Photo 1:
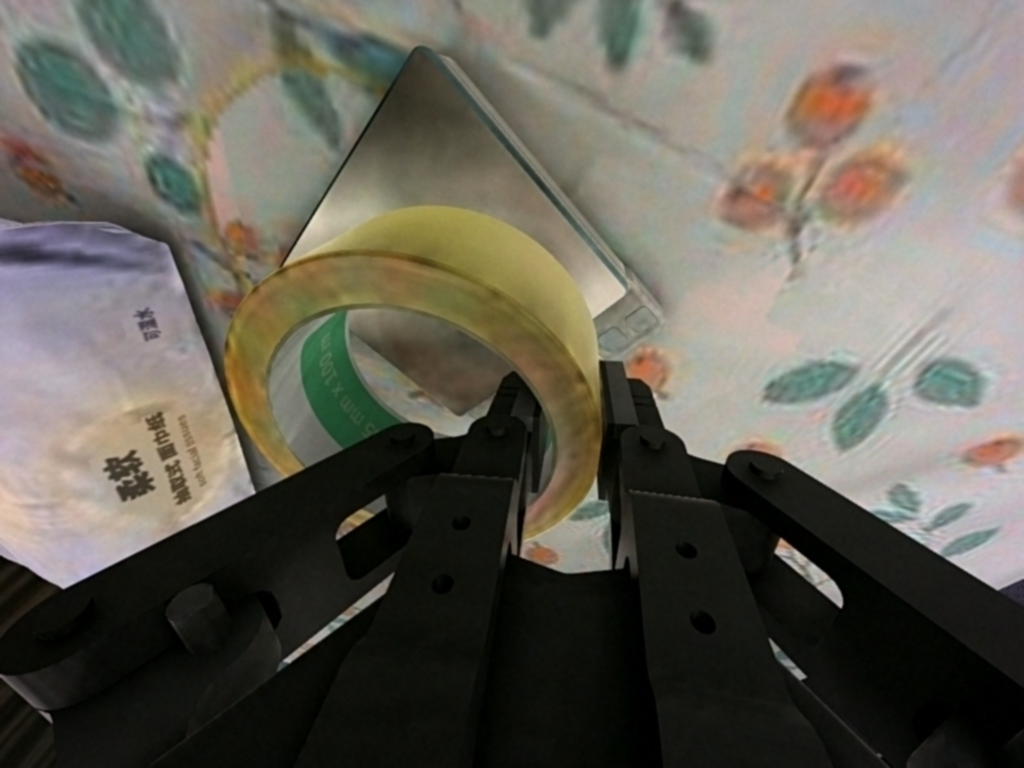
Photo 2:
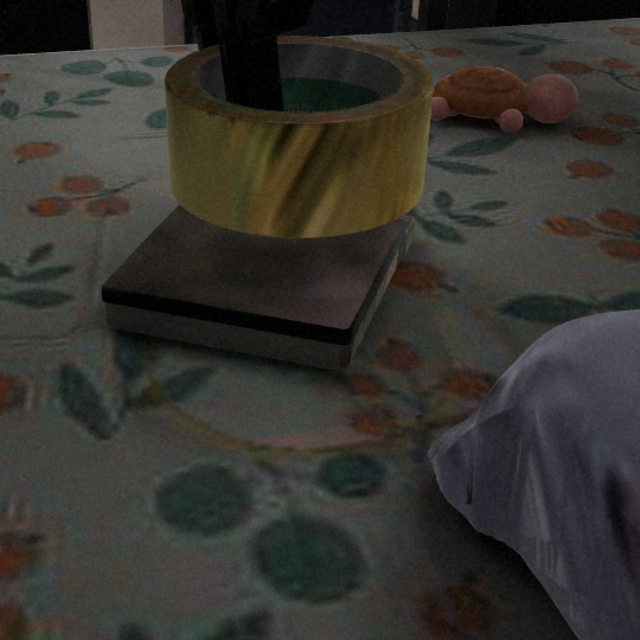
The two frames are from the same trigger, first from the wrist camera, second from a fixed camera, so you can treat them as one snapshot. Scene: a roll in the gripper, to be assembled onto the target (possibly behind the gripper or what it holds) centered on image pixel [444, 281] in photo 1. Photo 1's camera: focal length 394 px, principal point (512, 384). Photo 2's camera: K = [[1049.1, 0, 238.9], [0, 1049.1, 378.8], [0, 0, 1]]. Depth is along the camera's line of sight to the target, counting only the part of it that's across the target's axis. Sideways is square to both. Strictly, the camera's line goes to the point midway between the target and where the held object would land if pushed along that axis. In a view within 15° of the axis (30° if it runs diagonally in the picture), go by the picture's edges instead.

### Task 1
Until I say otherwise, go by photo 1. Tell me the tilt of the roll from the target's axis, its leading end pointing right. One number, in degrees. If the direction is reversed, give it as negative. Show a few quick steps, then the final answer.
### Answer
Leading end at (452, 358)
30 mm back along its center line: (424, 411)
If it were straight, that would be at (426, 412)
The difference has a component of 1.6 px left
At about 3.46 px/mm, that's 1.6 / 3.46 = 0.5 mm
Its rear end leans asin(0.5 / 30) = 1° that way, so its leading end points right
Answer: 1

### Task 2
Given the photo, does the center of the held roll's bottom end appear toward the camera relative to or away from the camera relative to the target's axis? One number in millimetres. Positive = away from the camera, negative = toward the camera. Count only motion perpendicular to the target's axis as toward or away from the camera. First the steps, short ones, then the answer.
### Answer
Photo 1: leading end at (452, 358), target at (444, 281)
Photo 2: leading end at (295, 181), target at (262, 250)
Let g be the gap along the axis, d the offset away from photo 1's camera, and s the offset to the right in photo 1
s ≈ 16.4 mm
In photo 1 it looks 19.2 mm out along the axis: 0.47 g + 0.88 d - 0.1 s = 19.2
In photo 2 it looks 27.6 mm out along the axis: 0.89 g - 0.04 d + 0.45 s = 27.6
Solving: g = 23.2 mm, d = 11.3 mm
Answer: 11.3
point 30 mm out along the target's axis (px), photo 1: (417, 318)
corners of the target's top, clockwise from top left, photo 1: (417, 35), (634, 292), (459, 421), (274, 272)
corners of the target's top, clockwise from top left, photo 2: (193, 186), (409, 218), (351, 332), (96, 287)
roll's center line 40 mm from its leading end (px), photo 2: (298, 82)
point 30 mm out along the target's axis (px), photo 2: (263, 180)
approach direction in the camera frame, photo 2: [0.00, 0.83, 0.56]
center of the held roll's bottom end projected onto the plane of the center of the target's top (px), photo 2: (294, 234)
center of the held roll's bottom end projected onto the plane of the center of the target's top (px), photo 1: (468, 327)

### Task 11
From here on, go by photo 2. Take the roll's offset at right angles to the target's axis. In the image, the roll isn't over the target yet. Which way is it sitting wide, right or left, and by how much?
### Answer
Right, 12.6 mm
